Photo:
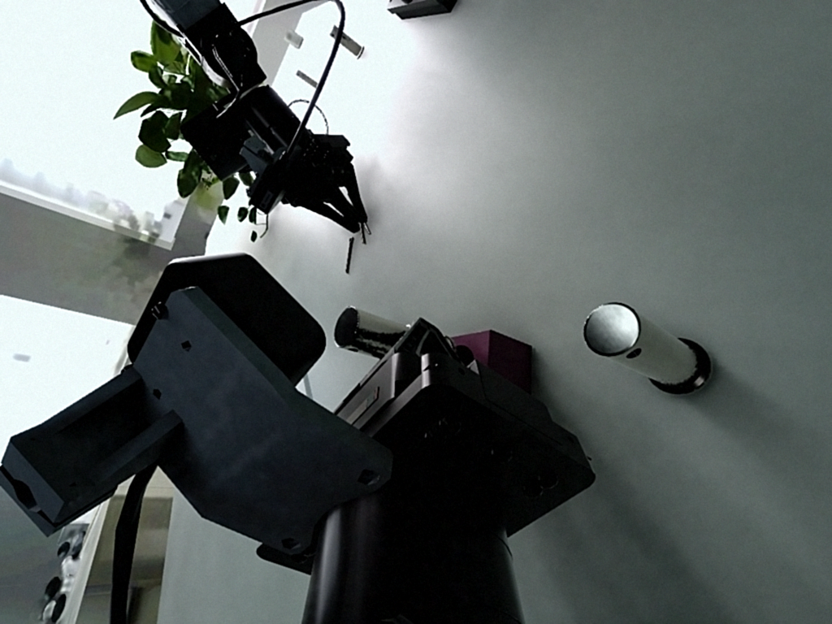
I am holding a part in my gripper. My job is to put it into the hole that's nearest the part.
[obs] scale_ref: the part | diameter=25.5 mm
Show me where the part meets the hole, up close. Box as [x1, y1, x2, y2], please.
[280, 230, 510, 460]
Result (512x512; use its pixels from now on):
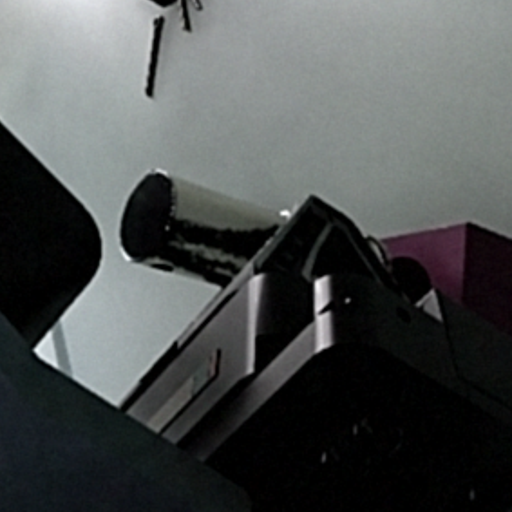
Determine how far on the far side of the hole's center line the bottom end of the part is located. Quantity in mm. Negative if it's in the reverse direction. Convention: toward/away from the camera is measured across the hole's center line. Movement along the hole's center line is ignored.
0
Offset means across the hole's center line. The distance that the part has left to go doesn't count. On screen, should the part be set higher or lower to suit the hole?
lower
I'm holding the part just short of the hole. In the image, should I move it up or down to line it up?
down
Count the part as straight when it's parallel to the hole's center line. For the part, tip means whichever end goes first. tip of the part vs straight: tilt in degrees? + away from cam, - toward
+4°
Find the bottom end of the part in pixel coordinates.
(357, 283)
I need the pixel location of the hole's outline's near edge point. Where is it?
(429, 316)
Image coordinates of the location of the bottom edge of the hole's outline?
(380, 354)
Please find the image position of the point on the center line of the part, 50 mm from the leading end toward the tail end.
(201, 233)
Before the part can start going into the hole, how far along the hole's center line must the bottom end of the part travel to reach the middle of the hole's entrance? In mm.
14 mm
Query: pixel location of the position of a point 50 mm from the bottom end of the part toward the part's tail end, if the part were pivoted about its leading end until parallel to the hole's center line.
(192, 233)
